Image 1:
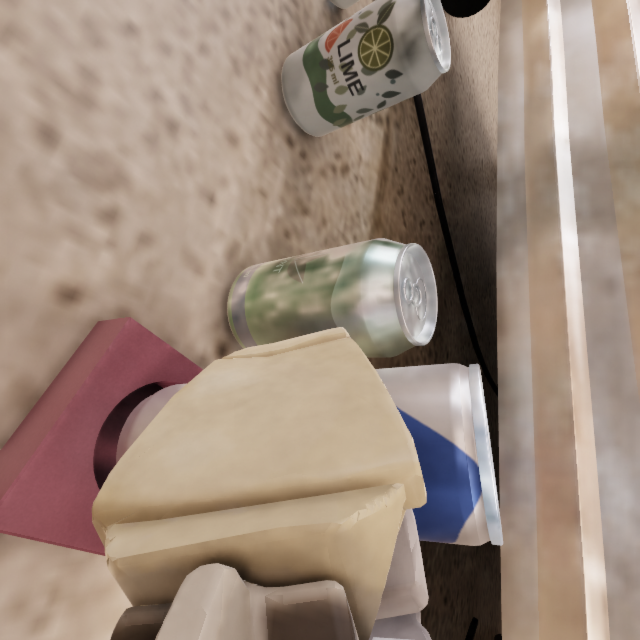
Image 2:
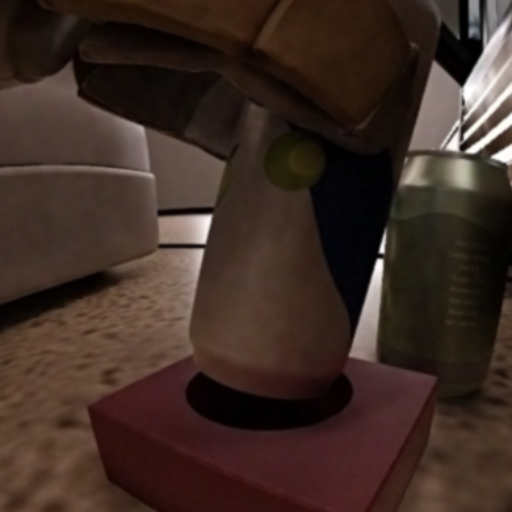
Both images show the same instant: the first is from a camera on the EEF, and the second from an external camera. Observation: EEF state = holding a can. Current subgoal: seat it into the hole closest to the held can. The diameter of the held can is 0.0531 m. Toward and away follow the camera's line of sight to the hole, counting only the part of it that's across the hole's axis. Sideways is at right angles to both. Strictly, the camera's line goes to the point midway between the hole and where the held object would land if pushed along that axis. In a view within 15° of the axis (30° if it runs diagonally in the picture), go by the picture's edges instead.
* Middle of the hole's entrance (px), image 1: (160, 444)
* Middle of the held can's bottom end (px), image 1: (162, 445)
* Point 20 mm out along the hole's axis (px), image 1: (186, 450)
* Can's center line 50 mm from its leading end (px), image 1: (258, 446)
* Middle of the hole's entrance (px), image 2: (269, 385)
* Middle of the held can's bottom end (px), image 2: (262, 370)
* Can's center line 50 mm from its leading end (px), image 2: (298, 222)
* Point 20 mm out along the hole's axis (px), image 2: (268, 329)
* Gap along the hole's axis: 5.4 mm
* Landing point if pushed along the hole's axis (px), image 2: (262, 384)
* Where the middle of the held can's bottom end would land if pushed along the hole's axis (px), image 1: (156, 444)

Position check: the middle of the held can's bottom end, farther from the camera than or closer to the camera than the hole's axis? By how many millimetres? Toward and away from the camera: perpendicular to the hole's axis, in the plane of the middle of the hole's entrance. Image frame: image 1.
Closer, 2.4 mm

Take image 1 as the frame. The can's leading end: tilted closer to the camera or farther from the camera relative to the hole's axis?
Closer

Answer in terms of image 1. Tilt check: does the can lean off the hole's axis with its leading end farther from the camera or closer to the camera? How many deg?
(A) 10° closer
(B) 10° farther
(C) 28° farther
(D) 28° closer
A

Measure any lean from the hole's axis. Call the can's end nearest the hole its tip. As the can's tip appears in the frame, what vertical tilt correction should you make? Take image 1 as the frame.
Tip tilted up
